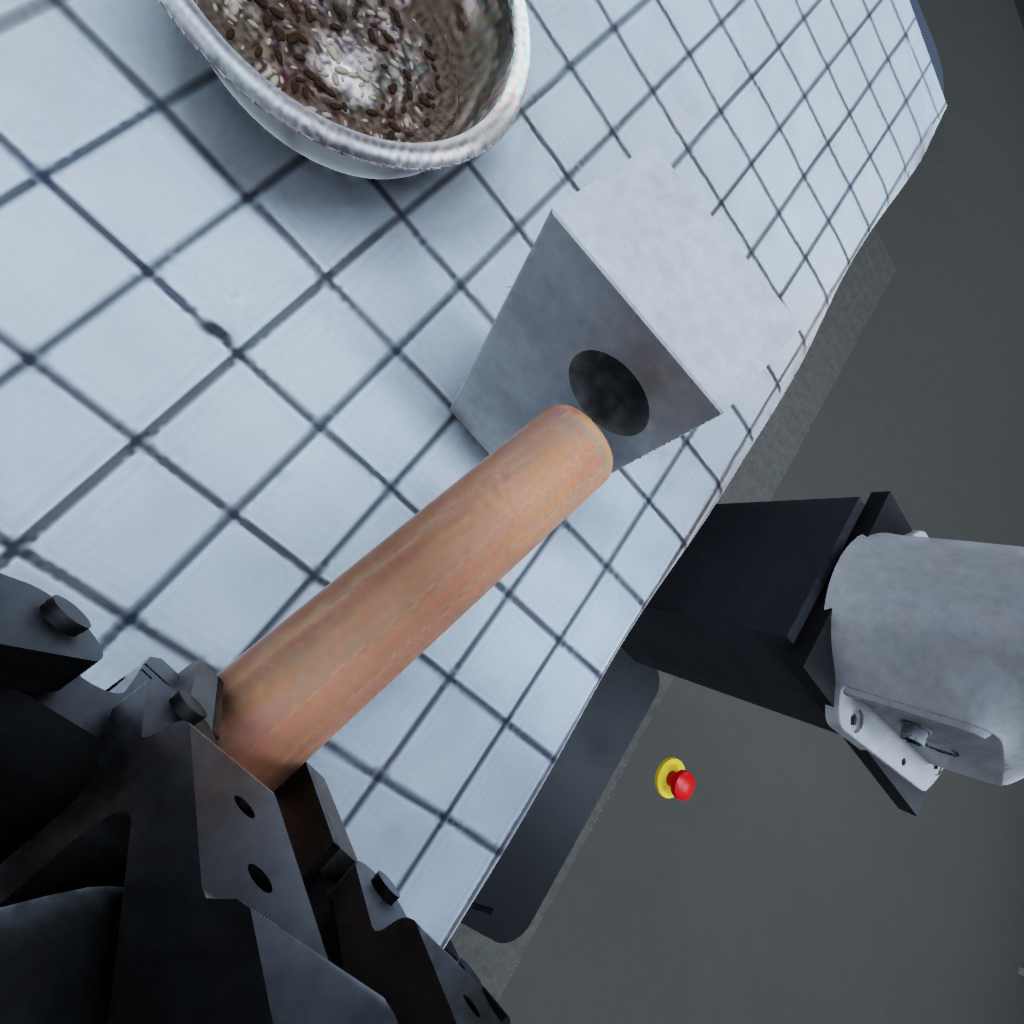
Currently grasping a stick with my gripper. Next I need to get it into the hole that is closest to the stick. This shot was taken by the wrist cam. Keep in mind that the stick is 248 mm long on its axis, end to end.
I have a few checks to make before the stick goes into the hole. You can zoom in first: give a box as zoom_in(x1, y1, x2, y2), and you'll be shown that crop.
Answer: zoom_in(340, 310, 710, 680)
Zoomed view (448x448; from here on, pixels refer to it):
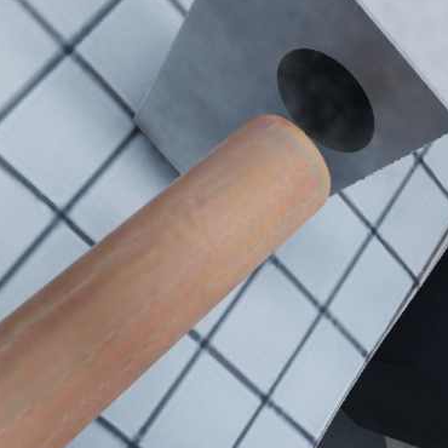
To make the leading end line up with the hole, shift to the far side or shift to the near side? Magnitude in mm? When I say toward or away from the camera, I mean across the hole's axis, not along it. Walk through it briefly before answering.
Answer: Leading end at (293, 155), hole at (323, 103)
Gap along the axis ≈ 15.3 mm
Pushed straight in, it lands at (331, 120)
Its miss has a component of 6.2 px to the far side
Scale that way ≈ 2.58 px/mm
Offset = 6.2 / 2.58 = 2.4 mm
Final answer: 2.4 mm to the near side
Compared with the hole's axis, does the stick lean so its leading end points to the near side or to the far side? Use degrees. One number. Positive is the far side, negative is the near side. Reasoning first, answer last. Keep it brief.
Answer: If it were straight, the stick would be seen about 57° from end-on
It's seen about 58° from end-on
Its tail end leans 58 - 57 = 1° to the far side, so its leading end points to the near side
Final answer: -1
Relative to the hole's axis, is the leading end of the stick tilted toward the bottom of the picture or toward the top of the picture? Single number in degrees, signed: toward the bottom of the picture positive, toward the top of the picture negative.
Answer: 2
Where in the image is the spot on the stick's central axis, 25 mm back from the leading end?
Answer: (222, 218)
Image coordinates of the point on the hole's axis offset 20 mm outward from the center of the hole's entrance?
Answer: (273, 149)
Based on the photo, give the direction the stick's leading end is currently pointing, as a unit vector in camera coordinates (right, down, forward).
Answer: [0.71, -0.62, 0.34]
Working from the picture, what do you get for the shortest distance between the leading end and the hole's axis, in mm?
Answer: 5.1
